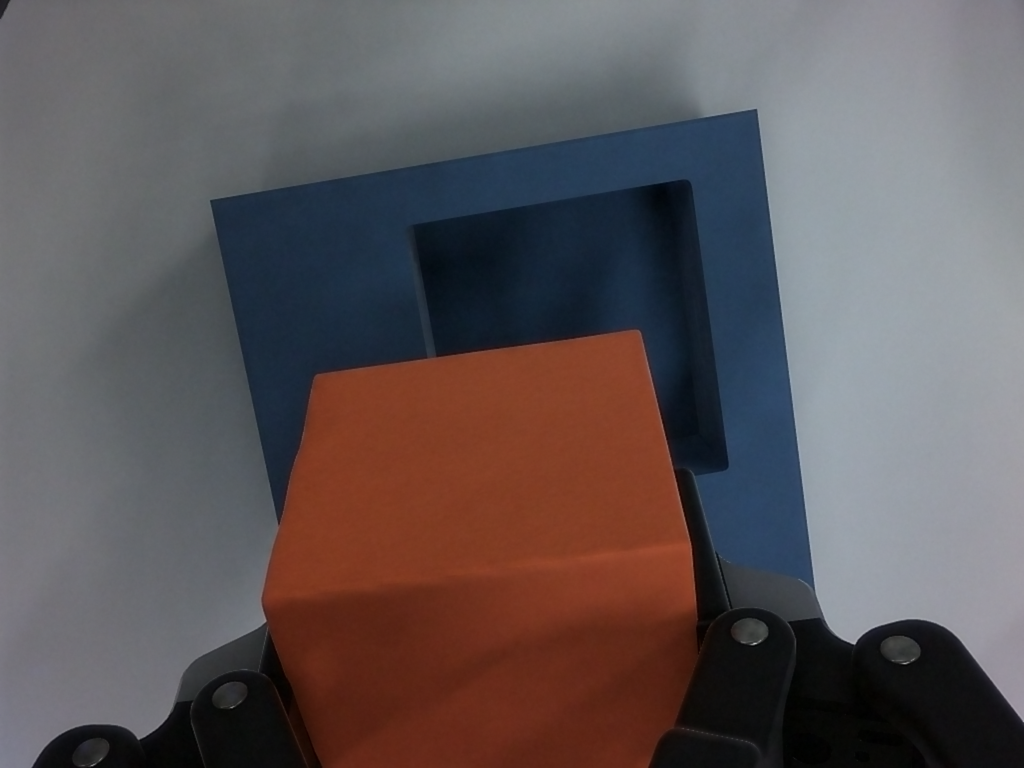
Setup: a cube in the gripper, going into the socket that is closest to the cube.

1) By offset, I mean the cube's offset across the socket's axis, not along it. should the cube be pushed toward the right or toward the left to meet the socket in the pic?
toward the right

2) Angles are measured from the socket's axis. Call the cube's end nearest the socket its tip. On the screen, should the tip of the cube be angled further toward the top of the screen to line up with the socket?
No

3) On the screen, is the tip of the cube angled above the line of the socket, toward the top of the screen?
Yes

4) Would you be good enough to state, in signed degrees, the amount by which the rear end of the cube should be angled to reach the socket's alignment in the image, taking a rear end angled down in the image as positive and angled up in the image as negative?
-21°

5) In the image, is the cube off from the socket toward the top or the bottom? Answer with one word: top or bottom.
bottom
